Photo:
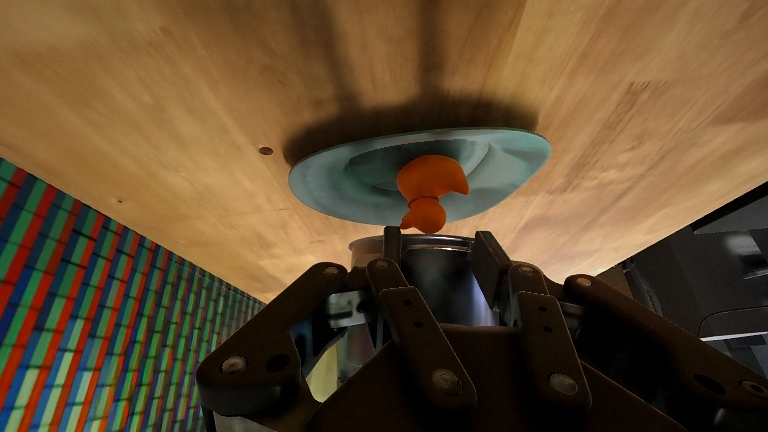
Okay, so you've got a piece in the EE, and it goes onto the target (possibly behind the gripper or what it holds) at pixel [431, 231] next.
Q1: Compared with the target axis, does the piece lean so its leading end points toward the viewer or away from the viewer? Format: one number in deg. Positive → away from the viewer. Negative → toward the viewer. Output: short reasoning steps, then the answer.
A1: If it were straight, the piece would be seen about 70° from end-on
It's seen about 80° from end-on
Its back end leans 80 - 70 = 10° away from the viewer, so its leading end points toward the viewer
Answer: -10
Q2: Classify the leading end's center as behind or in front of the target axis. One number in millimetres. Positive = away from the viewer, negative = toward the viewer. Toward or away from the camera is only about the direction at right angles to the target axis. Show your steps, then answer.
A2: Leading end at (422, 249), target at (431, 231)
Gap along the axis ≈ 12.4 mm
Pushed straight on, it lands at (419, 231)
Its miss has a component of 1.3 px toward the viewer
Scale that way ≈ 0.58 px/mm
Offset = 1.3 / 0.58 = 2.2 mm
Answer: -2.2
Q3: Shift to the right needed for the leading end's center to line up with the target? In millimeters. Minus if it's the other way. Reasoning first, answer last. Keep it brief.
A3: Leading end at (422, 249), target at (431, 231)
Gap along the axis ≈ 12.4 mm
Pushed straight on, it lands at (419, 231)
Its miss has a component of 11.2 px to the left
Scale that way ≈ 1.51 px/mm
Offset = 11.2 / 1.51 = 7.4 mm
Answer: 7.4
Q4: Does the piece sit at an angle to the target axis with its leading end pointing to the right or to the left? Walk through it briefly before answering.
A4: Leading end at (422, 249)
20 mm back along its center line: (422, 280)
If it were straight, that would be at (426, 279)
The difference has a component of 5.0 px to the left
At about 1.6 px/mm, that's 5.0 / 1.6 = 3.1 mm
Its back end leans asin(3.1 / 20) = 9° that way, so its leading end points to the right
Answer: right
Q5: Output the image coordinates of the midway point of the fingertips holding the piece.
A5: (435, 245)
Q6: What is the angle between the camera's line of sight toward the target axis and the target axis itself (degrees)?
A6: 68
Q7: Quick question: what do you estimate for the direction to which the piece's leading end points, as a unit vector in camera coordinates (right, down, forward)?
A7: [0.04, -0.96, 0.27]
